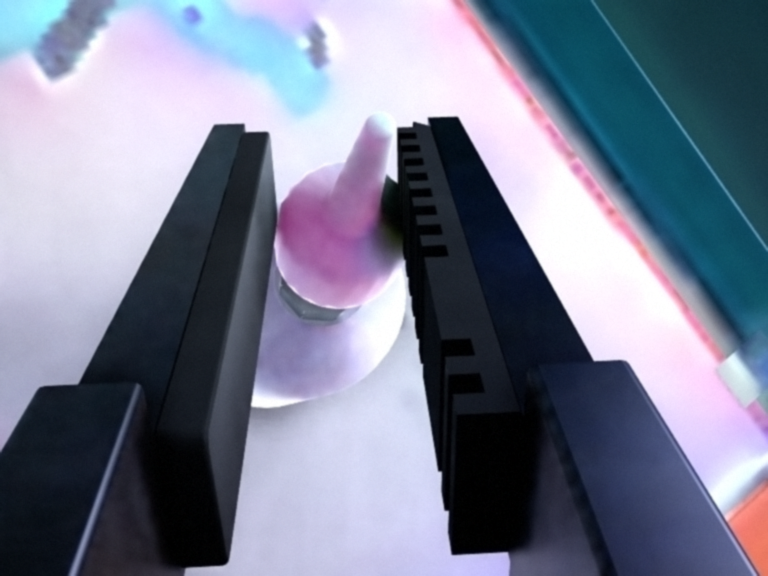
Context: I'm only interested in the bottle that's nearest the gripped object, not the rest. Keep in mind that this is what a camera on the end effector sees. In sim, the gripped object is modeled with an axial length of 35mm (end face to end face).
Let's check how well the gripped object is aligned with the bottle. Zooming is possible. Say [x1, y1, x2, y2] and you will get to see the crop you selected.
[220, 120, 510, 410]
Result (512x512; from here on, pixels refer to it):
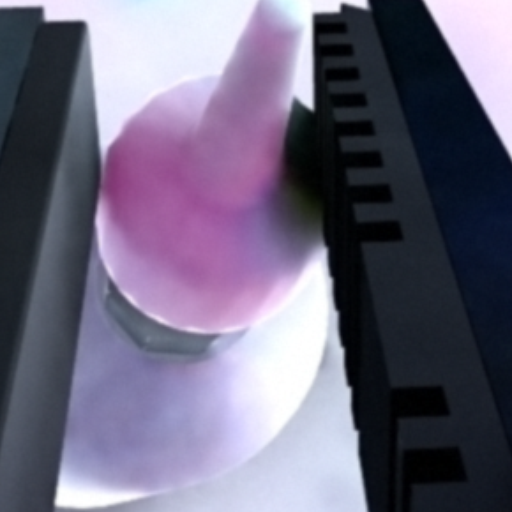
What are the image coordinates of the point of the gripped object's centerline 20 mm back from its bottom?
(239, 120)
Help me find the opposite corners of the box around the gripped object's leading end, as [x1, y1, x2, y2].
[94, 123, 318, 338]
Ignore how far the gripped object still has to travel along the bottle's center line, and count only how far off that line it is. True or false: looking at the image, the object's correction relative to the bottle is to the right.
False
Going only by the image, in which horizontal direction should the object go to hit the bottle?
Leftward
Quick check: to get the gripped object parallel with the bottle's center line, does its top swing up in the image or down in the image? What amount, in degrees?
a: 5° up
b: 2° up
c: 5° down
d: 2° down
c
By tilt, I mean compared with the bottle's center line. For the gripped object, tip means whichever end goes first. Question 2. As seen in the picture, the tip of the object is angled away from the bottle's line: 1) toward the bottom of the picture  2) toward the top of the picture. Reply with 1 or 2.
1
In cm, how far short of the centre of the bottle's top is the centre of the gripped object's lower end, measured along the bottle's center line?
Can't tell exactly when looking along the axis: probably 0.00 to 1.20 cm. A look from the side would help.
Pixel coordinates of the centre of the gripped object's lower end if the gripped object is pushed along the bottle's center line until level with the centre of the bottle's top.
(192, 258)
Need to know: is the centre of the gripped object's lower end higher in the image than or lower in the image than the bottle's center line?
Higher
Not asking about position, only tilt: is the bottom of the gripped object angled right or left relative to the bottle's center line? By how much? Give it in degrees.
1° right
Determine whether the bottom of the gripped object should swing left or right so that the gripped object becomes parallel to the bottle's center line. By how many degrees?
1° left
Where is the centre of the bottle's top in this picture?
(183, 268)
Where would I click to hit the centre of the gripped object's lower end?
(207, 228)
